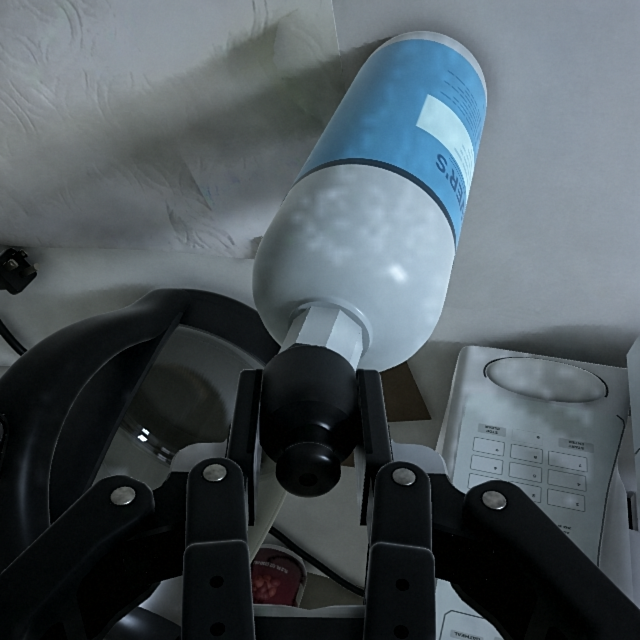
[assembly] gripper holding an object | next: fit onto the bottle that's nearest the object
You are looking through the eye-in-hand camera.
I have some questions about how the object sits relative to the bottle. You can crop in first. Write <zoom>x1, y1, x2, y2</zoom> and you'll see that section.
<zoom>160, 310, 400, 550</zoom>
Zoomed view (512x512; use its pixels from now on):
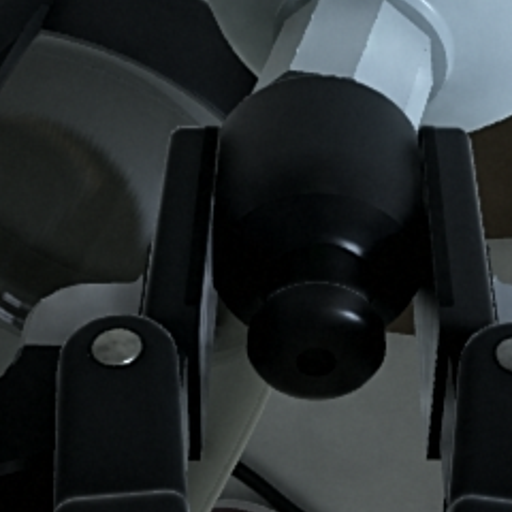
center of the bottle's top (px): (328, 130)
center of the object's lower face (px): (317, 156)
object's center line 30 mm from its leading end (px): (316, 319)
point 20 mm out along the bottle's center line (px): (283, 243)
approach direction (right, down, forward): [0.27, -0.65, 0.71]
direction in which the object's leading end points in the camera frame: [-0.01, -0.54, 0.84]
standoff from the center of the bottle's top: 4.8 mm
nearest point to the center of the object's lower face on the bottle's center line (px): (318, 156)
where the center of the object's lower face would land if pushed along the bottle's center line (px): (327, 131)
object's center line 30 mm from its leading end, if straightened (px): (246, 339)
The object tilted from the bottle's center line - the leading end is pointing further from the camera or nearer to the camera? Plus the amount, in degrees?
further, 14 degrees
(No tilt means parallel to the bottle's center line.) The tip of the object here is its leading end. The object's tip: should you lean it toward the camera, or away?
toward
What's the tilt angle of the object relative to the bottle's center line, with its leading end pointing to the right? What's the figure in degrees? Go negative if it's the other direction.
-13
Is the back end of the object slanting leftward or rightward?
It slants rightward.
